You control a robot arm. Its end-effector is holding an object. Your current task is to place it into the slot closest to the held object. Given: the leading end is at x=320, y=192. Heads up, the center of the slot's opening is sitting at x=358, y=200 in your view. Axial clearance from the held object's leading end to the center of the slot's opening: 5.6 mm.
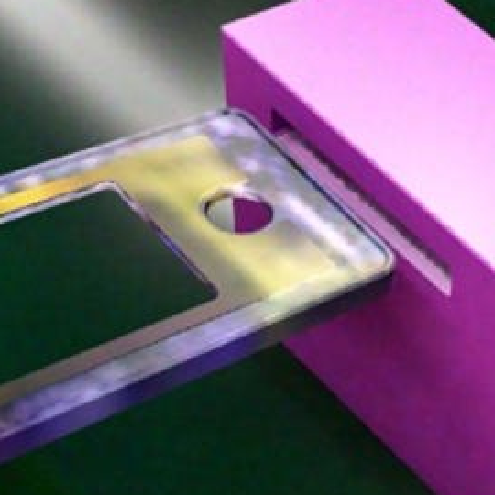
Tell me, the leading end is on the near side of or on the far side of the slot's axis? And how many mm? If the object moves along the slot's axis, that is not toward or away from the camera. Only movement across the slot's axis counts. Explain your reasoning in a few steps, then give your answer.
Leading end at x=320, y=192, slot at x=358, y=200
Gap along the axis ≈ 5.6 mm
Pushed straight in, it lands at x=345, y=181
Its miss has a component of 3.4 px to the far side
Scale that way ≈ 2.5 px/mm
Offset = 3.4 / 2.5 = 1.4 mm
Answer: Far side, 1.4 mm

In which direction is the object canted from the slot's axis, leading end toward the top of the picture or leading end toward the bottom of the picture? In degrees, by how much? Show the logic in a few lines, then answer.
Leading end at x=320, y=192
50 mm back along its center line: x=60, y=288
If it were straight, that would be at x=67, y=306
The difference has a component of 19.2 px toward the top of the picture
At about 6.37 px/mm, that's 19.2 / 6.37 = 3.0 mm
Its tail end leans asin(3.0 / 50) = 3° that way, so its leading end points toward the bottom of the picture
Answer: Down, 3 deg

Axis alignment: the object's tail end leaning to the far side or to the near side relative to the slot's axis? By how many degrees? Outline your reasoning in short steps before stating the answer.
Leading end at x=320, y=192
50 mm back along its center line: x=60, y=288
If it were straight, that would be at x=67, y=306
The difference has a component of 2.0 px to the near side
At about 1.81 px/mm, that's 2.0 / 1.81 = 1.1 mm
Its tail end leans asin(1.1 / 50) = 1° that way, so its leading end points to the far side
Answer: Near side, 1 deg

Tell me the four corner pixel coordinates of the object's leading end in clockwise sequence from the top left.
x=243, y=104, x=403, y=258, x=400, y=284, x=243, y=131

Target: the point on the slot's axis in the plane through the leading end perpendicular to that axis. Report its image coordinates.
x=333, y=211

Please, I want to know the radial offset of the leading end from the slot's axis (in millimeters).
4.4 mm
